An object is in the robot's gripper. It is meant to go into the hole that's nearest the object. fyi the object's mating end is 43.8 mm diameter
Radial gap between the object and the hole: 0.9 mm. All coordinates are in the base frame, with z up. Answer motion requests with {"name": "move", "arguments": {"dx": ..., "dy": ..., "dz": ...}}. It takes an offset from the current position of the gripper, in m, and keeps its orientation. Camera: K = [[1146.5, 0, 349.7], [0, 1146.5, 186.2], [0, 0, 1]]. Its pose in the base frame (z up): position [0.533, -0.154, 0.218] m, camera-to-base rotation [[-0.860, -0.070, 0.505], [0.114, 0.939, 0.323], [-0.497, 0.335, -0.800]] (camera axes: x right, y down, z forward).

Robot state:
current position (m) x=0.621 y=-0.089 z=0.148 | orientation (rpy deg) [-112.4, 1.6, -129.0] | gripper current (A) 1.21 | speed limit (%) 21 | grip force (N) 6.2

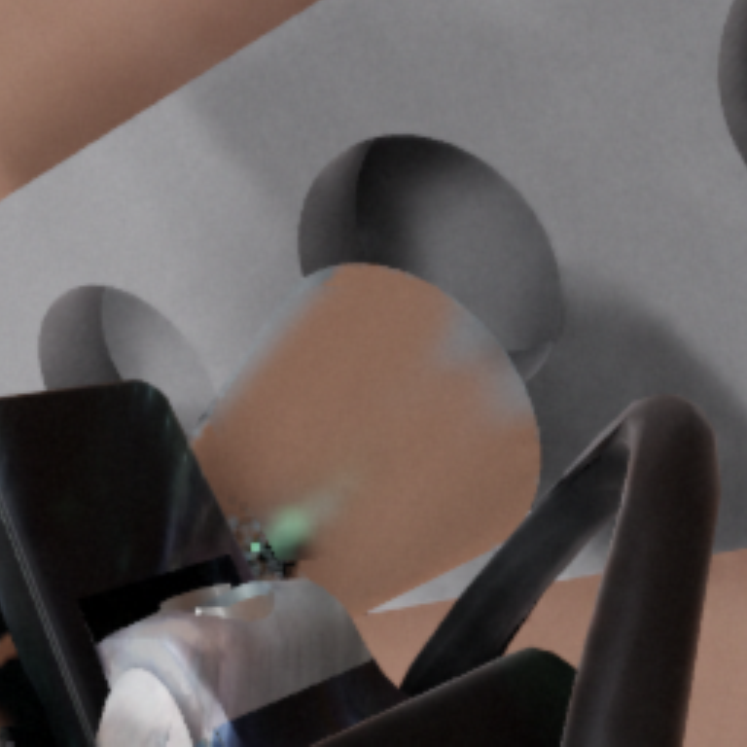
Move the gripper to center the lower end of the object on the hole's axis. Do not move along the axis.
{"name": "move", "arguments": {"dx": 0.008, "dy": -0.008, "dz": 0.000}}
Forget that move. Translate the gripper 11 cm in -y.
{"name": "move", "arguments": {"dx": 0.000, "dy": -0.110, "dz": 0.000}}
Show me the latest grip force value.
6.2 N
